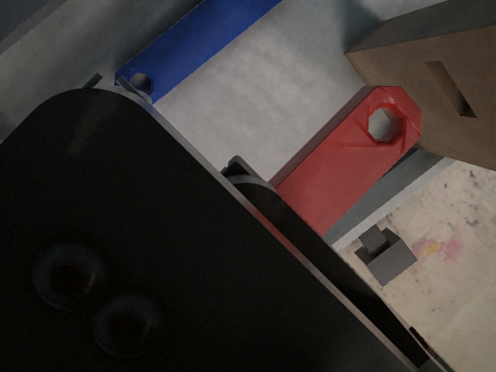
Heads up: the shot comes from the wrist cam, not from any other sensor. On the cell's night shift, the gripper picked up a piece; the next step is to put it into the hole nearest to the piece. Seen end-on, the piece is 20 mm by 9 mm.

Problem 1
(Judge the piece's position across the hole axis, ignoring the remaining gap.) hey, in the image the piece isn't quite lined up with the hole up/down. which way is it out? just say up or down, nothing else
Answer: up
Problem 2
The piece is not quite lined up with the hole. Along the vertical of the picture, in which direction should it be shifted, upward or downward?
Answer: Downward
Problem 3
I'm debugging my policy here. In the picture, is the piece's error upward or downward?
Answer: Upward
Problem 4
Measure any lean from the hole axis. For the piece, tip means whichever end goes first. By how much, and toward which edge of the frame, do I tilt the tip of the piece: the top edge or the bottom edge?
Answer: 7° toward the bottom edge
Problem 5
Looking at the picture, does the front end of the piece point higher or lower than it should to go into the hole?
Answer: higher
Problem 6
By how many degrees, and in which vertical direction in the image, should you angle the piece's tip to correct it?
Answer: 7° down
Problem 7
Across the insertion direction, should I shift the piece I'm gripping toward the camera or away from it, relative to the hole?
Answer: I should shift it away from the camera.
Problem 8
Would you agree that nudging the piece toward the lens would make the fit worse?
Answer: Yes
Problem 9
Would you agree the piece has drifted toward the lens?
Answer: Yes
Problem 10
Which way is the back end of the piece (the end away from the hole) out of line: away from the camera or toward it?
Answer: Toward it
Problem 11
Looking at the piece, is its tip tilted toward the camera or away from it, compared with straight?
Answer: away
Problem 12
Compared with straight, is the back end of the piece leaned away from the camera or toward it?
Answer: Toward the camera
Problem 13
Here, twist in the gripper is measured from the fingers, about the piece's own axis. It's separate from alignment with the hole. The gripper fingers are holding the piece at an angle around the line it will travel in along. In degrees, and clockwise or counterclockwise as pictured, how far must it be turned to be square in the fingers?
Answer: 3 degrees, counterclockwise
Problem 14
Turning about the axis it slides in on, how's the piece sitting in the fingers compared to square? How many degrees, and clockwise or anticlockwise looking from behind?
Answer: 3 degrees clockwise
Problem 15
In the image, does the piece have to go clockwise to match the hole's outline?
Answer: No.
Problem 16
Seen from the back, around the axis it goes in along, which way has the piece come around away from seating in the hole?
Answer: Clockwise
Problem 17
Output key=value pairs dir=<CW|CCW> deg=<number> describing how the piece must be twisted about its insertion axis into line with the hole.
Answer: dir=CCW deg=3
